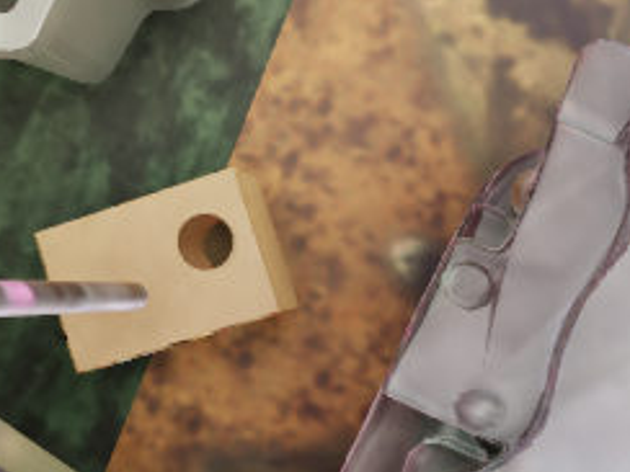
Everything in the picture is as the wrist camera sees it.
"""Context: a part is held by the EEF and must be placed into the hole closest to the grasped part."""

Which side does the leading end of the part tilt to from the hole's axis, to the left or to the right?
Right
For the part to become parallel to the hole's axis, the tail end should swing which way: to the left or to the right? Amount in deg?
Right, 6°
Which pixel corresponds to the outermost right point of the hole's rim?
[233, 241]
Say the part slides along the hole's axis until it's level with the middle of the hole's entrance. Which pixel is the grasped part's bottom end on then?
[159, 294]
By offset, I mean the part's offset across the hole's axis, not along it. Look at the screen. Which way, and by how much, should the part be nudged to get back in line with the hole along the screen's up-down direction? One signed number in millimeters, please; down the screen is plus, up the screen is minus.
-10.2 mm
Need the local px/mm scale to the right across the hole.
5.1
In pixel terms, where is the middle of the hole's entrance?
[205, 241]
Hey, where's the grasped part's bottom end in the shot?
[136, 296]
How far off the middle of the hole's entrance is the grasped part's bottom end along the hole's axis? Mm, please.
Can't tell exactly when looking along the axis: probably 2 to 31 mm. A side view would settle it.
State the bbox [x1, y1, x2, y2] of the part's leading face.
[122, 282, 149, 310]
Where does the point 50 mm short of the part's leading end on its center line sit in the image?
[35, 297]
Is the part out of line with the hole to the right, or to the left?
left
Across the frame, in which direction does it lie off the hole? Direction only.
left
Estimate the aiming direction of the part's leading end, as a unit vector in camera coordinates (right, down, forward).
[0.34, 0.07, 0.94]
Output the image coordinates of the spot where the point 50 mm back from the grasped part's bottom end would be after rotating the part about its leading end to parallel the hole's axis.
[66, 301]
